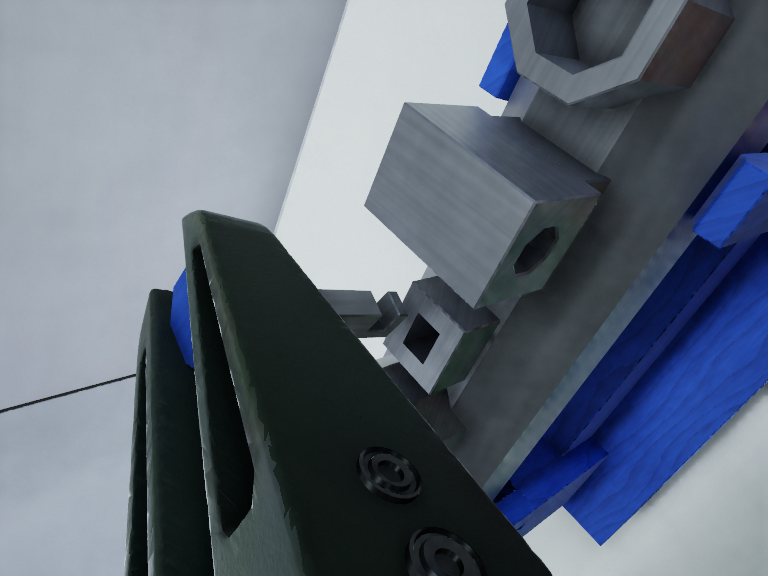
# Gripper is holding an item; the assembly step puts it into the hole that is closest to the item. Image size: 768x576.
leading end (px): (391, 314)
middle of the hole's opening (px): (420, 338)
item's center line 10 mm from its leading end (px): (353, 314)
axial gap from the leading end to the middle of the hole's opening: 5 mm
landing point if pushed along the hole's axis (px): (409, 309)

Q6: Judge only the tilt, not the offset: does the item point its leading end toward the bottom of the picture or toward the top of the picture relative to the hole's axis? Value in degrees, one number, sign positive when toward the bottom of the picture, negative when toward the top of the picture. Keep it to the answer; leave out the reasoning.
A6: +11

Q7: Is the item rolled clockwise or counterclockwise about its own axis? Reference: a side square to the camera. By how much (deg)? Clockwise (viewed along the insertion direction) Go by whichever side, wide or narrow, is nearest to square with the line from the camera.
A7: counterclockwise, 34 degrees

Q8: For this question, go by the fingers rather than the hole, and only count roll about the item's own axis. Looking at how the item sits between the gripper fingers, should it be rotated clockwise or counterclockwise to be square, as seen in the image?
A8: Counterclockwise

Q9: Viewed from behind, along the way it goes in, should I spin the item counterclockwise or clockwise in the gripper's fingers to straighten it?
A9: counterclockwise

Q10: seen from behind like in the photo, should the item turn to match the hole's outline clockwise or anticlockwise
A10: anticlockwise

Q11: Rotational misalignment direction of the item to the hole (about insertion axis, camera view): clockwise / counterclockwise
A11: clockwise
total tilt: 11 degrees
